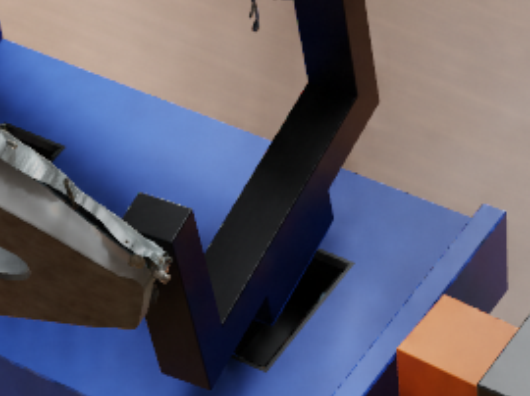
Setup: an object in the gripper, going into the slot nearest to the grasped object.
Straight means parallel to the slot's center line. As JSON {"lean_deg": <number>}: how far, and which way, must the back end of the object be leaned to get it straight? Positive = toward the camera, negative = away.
{"lean_deg": -7}
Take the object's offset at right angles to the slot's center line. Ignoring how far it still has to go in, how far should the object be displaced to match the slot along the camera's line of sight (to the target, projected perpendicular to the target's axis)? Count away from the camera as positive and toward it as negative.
-2.3 mm
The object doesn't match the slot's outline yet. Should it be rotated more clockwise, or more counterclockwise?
It should be rotated more clockwise.
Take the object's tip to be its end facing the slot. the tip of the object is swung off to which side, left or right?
right
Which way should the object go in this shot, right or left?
It should go left.
